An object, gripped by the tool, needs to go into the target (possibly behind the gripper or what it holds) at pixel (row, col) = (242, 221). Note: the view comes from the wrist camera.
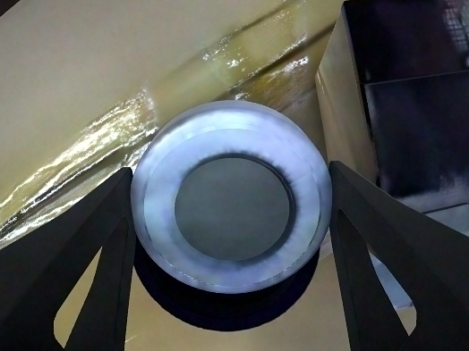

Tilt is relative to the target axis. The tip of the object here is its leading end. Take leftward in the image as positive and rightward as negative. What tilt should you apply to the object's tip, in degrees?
-7°
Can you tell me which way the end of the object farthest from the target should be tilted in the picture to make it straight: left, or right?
Left
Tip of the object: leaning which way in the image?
Left
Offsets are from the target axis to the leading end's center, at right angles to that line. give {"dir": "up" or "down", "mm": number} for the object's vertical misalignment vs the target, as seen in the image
{"dir": "up", "mm": 20.0}
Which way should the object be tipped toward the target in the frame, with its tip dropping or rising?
dropping
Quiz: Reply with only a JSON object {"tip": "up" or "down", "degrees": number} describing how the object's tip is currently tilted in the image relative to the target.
{"tip": "up", "degrees": 19}
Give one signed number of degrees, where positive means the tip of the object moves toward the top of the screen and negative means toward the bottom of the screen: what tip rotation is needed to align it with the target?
-19
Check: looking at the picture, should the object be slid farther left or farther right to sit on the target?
Farther left
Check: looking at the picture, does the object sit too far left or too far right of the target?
Too far right
